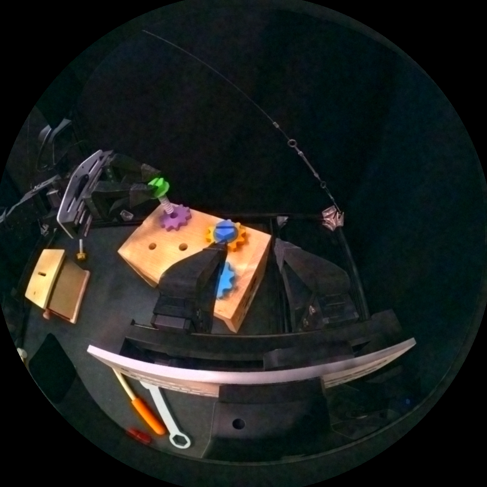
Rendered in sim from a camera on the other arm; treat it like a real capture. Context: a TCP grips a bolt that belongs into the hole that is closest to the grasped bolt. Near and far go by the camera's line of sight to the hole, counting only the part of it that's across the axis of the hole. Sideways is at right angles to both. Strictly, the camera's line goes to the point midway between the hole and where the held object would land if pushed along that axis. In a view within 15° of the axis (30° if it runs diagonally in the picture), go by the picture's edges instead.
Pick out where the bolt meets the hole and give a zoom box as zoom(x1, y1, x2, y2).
zoom(120, 160, 220, 260)
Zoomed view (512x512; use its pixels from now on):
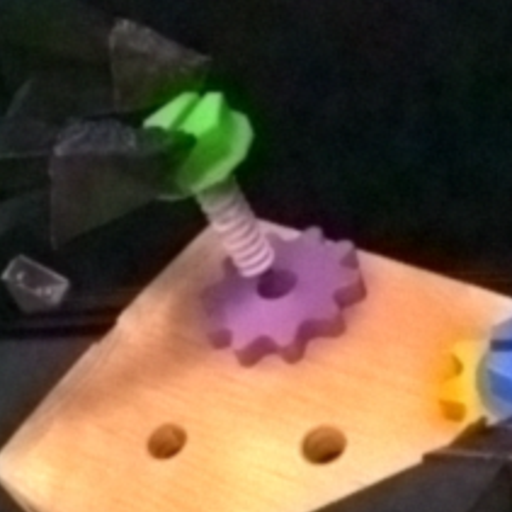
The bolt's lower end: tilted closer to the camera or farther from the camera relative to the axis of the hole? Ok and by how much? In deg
3° farther
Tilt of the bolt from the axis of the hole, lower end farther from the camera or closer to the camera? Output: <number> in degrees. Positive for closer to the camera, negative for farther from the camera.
-3
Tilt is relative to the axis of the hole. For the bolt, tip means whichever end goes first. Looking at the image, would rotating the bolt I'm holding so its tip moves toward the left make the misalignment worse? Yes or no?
No
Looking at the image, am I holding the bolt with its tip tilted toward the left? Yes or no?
No
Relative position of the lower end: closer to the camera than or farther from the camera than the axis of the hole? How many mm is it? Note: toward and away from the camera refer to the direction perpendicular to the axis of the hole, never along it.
5.5 mm farther
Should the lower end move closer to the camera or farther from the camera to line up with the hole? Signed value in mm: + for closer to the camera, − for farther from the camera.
5.5
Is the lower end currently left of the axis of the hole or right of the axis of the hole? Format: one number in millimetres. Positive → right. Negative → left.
-3.8
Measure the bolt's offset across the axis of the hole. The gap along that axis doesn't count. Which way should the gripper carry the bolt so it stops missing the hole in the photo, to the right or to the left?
It should carry it to the right.
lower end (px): (257, 266)
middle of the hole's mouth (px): (277, 283)
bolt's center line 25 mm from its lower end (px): (225, 210)
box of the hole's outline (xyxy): [257, 269, 297, 299]
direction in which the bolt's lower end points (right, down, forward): [0.07, 0.51, 0.86]
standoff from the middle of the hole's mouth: 5.2 mm
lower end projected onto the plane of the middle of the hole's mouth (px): (261, 278)
